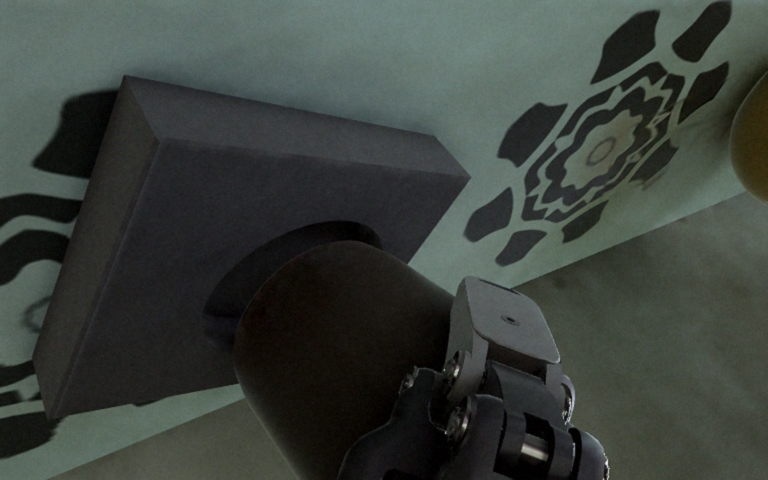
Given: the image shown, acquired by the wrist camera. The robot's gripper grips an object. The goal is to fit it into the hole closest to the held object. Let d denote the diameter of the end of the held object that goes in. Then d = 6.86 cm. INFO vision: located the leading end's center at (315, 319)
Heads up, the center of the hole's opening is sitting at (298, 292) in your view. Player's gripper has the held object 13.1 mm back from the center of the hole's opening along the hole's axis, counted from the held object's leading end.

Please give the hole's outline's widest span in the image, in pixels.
200 px
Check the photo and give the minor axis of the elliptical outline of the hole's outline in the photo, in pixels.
103 px
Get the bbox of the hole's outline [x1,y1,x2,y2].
[202, 220, 382, 354]
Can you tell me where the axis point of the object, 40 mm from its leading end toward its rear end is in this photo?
(388, 392)
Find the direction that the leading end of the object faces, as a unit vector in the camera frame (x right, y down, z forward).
[-0.63, -0.47, 0.62]
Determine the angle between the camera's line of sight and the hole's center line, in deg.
59°
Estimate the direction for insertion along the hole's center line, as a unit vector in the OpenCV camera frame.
[-0.50, -0.70, 0.51]
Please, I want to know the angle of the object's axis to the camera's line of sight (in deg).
52°
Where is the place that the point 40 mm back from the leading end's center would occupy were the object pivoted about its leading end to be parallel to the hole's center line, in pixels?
(372, 418)
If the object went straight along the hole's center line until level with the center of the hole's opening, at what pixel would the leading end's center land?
(298, 291)
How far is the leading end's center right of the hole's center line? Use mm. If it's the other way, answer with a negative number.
0.3
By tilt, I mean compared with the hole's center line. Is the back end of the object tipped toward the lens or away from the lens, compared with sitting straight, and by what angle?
Toward the lens, 11°
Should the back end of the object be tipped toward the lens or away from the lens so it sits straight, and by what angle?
Away from the lens, 11°
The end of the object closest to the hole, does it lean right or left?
It leans left.
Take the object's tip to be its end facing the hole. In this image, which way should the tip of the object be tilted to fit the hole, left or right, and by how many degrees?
Right, 12 degrees
